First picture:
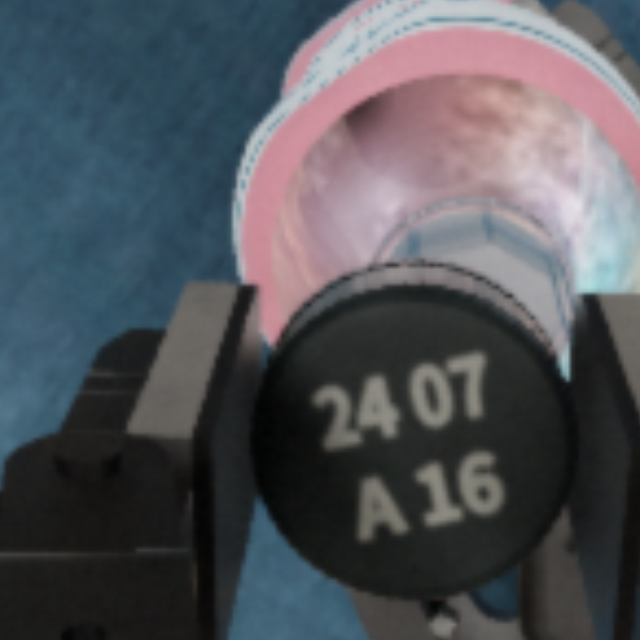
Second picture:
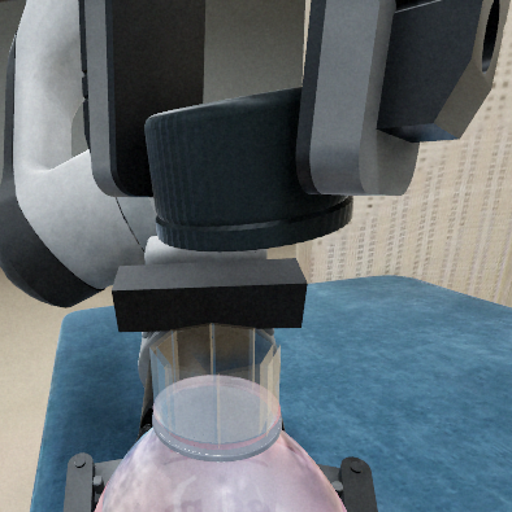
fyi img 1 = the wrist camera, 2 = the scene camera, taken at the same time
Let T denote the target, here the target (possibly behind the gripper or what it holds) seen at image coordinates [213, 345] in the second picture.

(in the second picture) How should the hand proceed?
Tilt the held workpiece's tail end 3.5° to the right and 6.4° further from the camera, pivoting on its leading end. Move the held workpiece 6.6 mm to the left and 4.2 mm further from the camera. Then slide it straight on.
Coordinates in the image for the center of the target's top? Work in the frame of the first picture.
(476, 340)
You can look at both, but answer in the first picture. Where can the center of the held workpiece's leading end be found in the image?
(413, 408)
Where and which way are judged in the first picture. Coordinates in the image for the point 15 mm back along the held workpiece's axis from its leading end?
(414, 440)
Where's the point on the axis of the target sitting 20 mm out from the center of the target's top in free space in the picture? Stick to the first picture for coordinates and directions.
(487, 394)
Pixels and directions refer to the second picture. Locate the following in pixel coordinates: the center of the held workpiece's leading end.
(249, 223)
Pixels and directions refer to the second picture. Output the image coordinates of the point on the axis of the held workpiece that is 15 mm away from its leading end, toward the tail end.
(243, 126)
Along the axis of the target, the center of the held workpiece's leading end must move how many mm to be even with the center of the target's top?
24.3 mm
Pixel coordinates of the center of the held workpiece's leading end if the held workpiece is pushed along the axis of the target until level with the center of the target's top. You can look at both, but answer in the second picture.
(249, 354)
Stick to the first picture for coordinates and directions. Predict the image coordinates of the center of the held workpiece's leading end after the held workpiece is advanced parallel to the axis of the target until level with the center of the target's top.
(409, 341)
